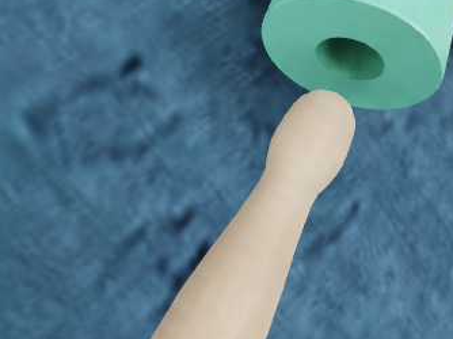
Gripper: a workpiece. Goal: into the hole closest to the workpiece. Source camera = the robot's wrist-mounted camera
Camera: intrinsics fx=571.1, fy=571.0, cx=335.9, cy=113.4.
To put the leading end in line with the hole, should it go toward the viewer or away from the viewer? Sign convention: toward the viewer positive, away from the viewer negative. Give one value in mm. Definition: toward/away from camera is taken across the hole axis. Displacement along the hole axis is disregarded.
-1.6
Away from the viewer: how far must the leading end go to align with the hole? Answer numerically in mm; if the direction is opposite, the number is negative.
+1.6
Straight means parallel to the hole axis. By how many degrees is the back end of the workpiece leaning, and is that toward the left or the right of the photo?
7.7°, toward the left.
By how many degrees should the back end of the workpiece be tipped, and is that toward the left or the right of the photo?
7.7°, toward the right.
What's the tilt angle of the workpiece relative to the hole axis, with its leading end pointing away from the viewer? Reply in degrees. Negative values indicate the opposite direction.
+8.0
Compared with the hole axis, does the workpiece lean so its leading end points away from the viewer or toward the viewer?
away
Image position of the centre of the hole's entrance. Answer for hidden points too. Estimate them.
[349, 59]
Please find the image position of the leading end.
[333, 99]
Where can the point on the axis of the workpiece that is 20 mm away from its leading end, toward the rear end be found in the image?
[289, 184]
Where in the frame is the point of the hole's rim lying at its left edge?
[315, 49]
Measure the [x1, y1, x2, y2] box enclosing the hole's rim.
[315, 37, 384, 80]
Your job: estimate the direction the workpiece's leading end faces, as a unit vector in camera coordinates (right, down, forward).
[0.37, -0.73, 0.58]
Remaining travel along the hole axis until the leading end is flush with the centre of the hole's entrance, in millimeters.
10.6 mm
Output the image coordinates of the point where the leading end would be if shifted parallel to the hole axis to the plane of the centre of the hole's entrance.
[348, 54]
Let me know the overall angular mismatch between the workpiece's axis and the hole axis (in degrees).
11.1 degrees
